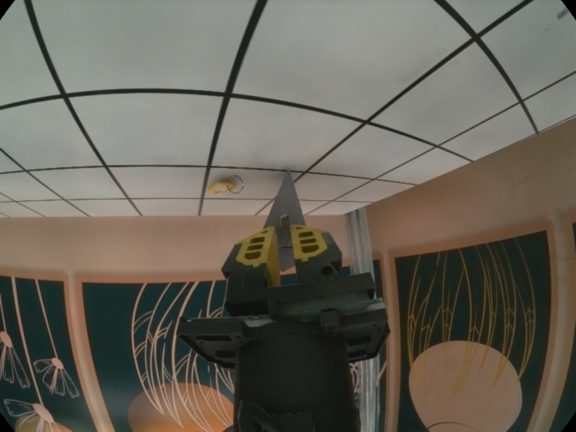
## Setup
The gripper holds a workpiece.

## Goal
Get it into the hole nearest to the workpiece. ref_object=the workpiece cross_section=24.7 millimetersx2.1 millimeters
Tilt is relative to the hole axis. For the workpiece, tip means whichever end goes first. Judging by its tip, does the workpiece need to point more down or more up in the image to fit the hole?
up

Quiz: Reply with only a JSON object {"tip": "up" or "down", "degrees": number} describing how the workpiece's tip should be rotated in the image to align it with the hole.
{"tip": "up", "degrees": 19}

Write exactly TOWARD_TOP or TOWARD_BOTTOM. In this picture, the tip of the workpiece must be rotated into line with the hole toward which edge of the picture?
TOWARD_TOP

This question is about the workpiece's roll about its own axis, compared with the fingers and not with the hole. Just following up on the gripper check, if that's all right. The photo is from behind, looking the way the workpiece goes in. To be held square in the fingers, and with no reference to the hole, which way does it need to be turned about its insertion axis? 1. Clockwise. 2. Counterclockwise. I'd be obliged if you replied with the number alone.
1

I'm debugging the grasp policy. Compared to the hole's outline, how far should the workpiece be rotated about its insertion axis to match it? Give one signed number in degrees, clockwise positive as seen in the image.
14°

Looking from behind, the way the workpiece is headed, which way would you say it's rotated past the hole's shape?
Counterclockwise.

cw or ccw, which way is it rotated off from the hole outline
ccw
